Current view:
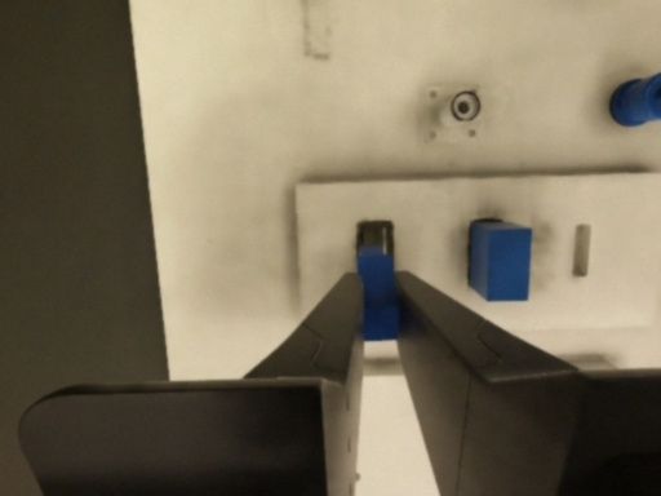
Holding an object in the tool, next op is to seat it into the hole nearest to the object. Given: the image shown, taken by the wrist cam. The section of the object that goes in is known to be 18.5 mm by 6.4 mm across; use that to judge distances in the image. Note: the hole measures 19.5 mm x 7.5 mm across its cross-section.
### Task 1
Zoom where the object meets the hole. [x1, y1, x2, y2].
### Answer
[270, 180, 440, 350]
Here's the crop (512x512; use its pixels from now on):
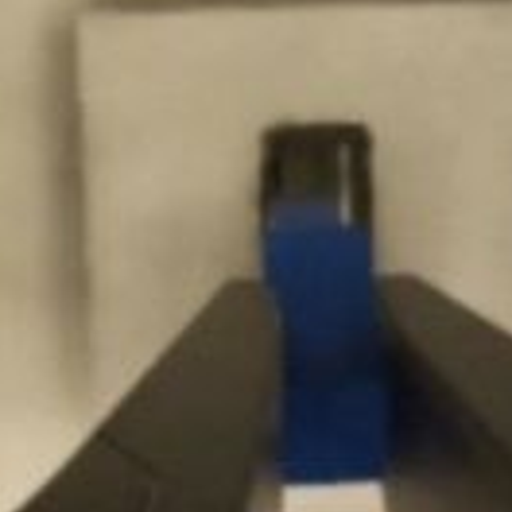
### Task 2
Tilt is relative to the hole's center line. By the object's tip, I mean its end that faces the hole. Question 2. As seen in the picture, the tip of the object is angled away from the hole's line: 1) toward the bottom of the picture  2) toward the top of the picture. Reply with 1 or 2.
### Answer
2
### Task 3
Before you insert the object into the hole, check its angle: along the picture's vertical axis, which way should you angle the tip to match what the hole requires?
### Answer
Down
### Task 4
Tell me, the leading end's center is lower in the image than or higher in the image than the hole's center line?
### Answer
Lower
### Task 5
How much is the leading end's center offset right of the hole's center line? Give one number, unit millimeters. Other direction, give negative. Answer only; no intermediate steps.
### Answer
-2
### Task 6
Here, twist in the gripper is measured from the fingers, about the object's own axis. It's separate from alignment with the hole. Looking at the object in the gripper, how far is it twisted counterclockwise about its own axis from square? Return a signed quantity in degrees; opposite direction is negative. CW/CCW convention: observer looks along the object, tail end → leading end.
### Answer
1
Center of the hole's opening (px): [316, 235]
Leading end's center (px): [305, 280]
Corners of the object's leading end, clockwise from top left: [270, 197], [336, 194], [339, 359], [276, 362]
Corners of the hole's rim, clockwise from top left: [280, 146], [351, 144], [352, 321], [283, 323]
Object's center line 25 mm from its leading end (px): [330, 424]
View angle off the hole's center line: 12 degrees
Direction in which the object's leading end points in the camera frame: [0.01, -0.41, 0.91]
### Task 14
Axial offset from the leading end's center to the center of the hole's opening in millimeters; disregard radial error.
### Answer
Hard to tell when looking along the axis: roughly 3 to 17 mm. A look from the side would settle it.
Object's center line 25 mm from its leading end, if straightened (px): [328, 354]
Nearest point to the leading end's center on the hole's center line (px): [326, 258]
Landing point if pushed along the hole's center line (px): [298, 256]
